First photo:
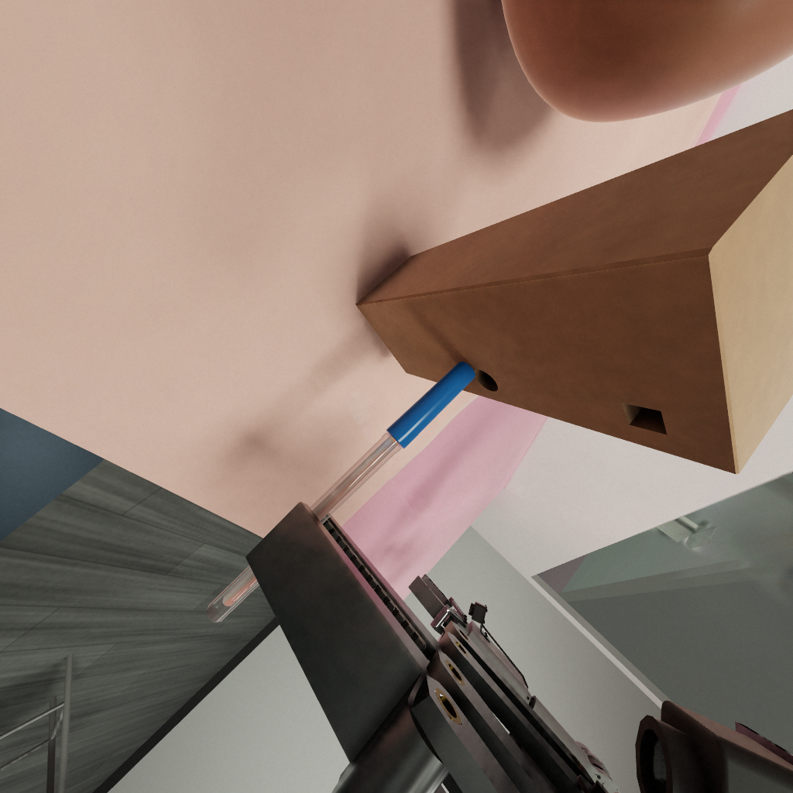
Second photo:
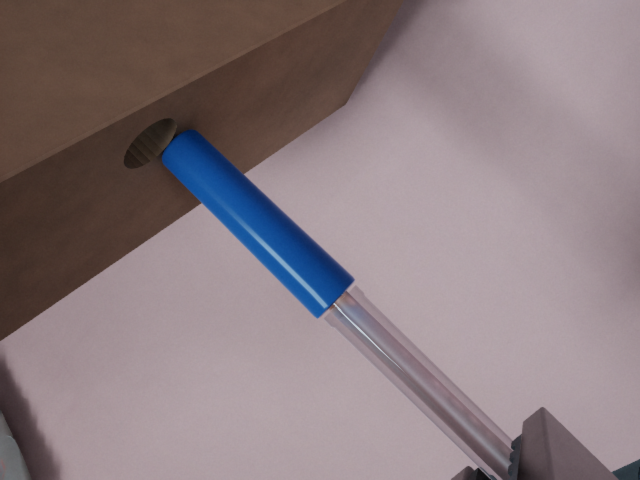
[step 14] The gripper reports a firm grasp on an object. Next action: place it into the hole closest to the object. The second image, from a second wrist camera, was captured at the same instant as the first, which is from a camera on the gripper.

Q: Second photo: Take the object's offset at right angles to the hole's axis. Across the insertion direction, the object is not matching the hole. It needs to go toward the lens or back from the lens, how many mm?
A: Toward the lens, 8 mm.
